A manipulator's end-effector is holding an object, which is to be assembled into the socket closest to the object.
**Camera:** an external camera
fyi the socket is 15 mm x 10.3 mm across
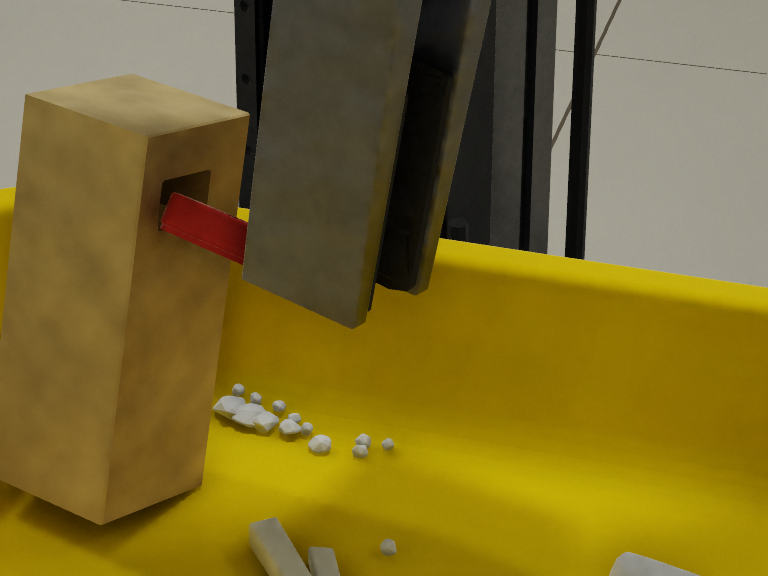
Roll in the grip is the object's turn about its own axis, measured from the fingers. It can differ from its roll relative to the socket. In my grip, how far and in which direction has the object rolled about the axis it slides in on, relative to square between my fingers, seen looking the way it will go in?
27° clockwise
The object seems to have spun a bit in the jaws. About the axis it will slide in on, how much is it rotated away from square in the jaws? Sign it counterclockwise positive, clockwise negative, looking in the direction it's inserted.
-27°
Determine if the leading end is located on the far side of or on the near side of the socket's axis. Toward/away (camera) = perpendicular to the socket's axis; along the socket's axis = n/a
Near side
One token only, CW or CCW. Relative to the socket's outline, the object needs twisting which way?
CCW
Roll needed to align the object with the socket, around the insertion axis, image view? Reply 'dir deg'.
ccw 22
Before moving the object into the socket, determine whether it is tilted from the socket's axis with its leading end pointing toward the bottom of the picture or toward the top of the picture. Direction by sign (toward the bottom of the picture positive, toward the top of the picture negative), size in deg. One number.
-3
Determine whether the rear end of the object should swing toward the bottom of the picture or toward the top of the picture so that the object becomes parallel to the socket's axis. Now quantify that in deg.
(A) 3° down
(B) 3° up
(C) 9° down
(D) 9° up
B
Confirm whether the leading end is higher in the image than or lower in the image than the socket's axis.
Lower
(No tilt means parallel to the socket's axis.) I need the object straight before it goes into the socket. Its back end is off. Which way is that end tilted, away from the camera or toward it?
Away from the camera.
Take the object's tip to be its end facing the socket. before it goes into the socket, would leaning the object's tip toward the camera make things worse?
yes
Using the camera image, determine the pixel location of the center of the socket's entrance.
[184, 200]
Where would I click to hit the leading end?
[172, 211]
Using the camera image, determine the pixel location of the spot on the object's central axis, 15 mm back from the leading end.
[233, 238]
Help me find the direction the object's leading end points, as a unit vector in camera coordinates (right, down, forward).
[-0.81, -0.35, 0.48]
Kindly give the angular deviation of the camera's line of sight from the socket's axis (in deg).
55°
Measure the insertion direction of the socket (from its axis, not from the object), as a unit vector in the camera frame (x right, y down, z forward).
[-0.81, -0.30, 0.51]
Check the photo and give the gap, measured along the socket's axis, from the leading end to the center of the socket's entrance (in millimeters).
2.4 mm
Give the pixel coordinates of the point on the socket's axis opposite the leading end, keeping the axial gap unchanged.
[193, 203]
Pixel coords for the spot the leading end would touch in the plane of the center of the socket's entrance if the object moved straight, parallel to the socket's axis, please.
[162, 208]
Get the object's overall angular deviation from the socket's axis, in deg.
3°
